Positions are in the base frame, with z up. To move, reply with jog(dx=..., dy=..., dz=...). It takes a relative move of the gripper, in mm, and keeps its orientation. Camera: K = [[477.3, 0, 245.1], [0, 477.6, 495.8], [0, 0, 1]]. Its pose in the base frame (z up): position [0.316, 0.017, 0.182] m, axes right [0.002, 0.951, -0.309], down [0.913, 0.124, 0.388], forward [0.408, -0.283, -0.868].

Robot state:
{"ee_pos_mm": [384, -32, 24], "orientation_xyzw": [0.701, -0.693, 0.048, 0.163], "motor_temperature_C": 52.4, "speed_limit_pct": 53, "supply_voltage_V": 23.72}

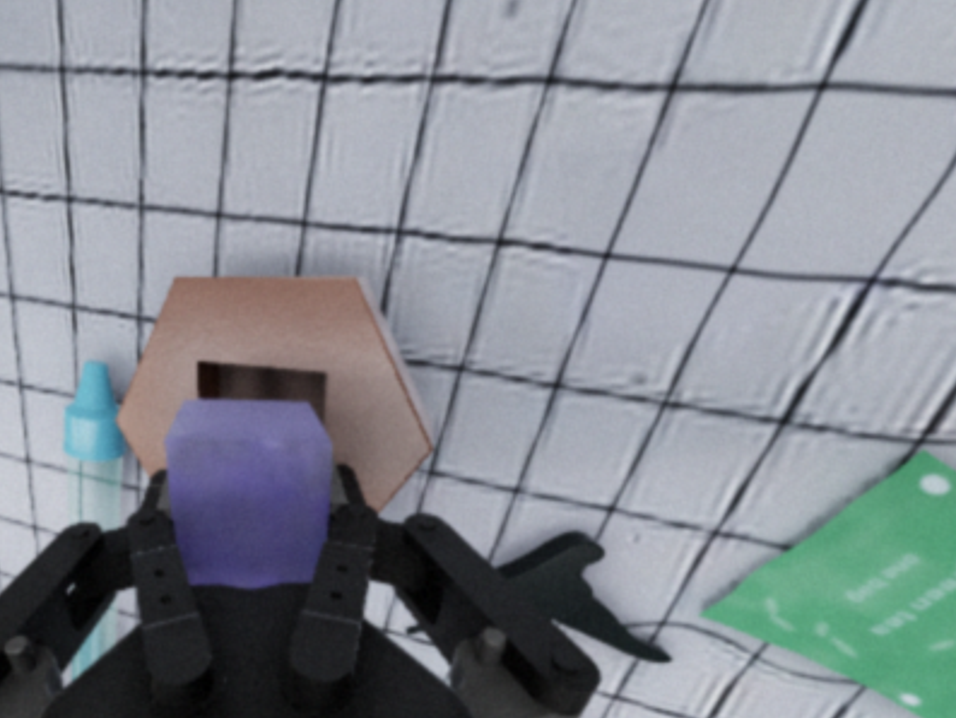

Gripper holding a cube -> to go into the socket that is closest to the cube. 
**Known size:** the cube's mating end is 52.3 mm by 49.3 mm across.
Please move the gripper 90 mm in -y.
jog(dx=0, dy=-90, dz=0)
